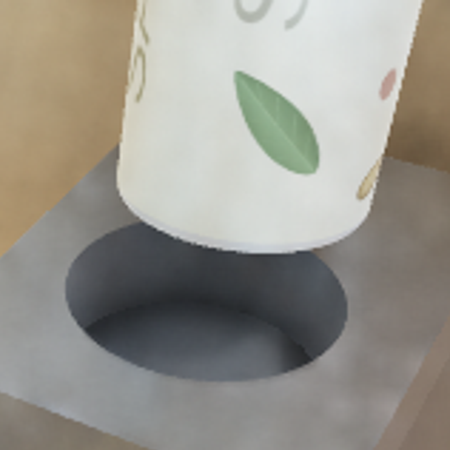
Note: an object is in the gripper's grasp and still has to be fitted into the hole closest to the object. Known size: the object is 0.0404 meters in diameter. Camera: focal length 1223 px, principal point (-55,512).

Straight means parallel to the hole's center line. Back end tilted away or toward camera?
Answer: away
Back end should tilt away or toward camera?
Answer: toward
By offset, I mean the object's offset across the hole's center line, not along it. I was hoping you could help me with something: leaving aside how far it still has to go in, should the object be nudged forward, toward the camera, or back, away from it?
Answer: forward
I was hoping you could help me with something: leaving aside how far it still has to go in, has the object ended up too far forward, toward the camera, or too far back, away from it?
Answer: back
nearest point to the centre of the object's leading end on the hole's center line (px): (212,242)
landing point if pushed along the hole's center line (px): (230,250)
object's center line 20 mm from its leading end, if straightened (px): (259,84)
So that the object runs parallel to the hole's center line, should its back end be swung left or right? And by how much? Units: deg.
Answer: 0°
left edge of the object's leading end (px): (118,185)
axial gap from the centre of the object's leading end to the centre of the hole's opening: 9.6 mm
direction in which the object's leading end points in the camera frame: [-0.02, 0.77, 0.63]
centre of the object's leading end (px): (239,200)
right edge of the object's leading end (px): (364,215)
